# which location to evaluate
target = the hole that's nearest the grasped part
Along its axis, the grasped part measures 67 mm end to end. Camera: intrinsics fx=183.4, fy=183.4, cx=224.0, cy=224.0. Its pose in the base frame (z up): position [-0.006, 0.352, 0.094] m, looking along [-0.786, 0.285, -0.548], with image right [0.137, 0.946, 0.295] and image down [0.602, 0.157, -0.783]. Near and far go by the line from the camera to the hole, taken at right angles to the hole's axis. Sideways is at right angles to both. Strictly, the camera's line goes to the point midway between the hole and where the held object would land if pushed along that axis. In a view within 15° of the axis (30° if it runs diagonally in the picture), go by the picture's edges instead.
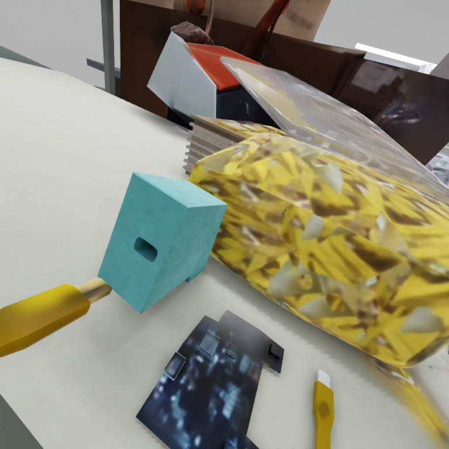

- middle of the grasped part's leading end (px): (105, 284)
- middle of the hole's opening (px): (145, 249)
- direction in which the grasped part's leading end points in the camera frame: [0.35, -0.15, 0.93]
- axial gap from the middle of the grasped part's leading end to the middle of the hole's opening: 22.6 mm
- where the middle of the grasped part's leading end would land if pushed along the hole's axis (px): (158, 260)
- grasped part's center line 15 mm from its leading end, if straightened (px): (38, 315)
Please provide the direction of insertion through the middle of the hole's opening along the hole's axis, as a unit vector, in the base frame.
[-0.77, 0.56, -0.31]
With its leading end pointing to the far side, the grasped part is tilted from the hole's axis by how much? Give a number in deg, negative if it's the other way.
-1
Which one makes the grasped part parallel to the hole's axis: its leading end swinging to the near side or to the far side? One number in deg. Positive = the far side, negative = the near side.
1
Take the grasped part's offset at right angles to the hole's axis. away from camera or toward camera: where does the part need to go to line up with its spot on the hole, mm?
away from camera, 4.1 mm
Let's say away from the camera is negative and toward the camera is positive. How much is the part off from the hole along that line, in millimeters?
+4.1 mm
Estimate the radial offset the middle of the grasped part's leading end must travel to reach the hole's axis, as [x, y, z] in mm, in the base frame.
[-4.4, -5.7, 0.7]
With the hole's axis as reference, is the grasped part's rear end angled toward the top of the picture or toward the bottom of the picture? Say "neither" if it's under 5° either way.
neither
